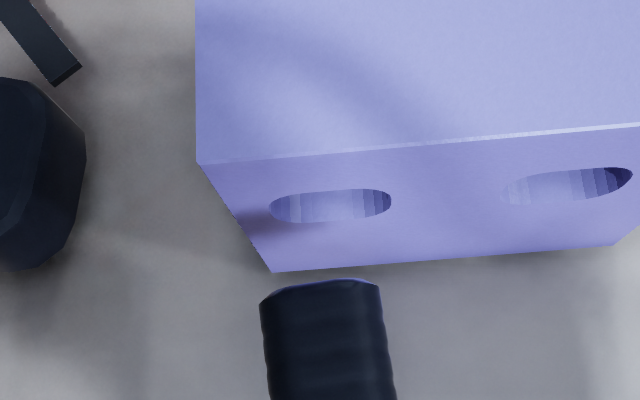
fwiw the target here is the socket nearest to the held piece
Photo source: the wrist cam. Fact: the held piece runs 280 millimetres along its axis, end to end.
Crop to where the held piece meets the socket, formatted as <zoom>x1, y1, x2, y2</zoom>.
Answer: <zoom>60, 40, 420, 400</zoom>
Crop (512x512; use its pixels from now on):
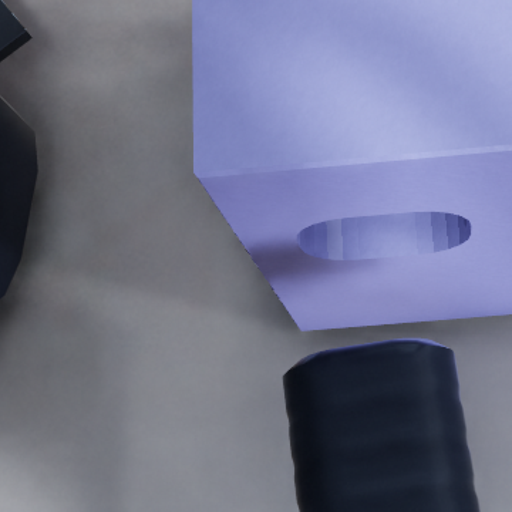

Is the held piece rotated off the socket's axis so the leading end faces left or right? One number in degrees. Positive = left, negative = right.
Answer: 5

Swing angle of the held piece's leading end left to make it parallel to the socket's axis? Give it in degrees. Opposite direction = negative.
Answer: -5

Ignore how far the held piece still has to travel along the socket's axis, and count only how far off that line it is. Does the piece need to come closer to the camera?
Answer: Yes.

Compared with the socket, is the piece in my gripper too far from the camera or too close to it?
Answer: It's too far from the camera.

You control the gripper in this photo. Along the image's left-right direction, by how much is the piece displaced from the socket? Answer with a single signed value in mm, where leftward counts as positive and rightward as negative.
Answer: +4.3 mm

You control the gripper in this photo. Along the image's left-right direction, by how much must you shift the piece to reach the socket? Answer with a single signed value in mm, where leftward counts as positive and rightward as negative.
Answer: -4.3 mm

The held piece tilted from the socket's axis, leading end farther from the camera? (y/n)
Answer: Yes

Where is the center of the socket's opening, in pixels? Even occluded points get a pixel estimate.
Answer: (384, 237)

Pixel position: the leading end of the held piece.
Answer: (367, 358)

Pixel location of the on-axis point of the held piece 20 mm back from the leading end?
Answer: (384, 478)

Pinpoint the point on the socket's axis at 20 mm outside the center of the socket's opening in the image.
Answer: (392, 352)

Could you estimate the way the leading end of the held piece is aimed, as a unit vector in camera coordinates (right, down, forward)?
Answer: [-0.14, -0.91, 0.38]

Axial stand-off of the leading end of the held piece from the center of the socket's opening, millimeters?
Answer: 20.2 mm

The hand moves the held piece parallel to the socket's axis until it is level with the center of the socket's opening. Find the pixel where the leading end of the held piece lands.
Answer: (360, 244)
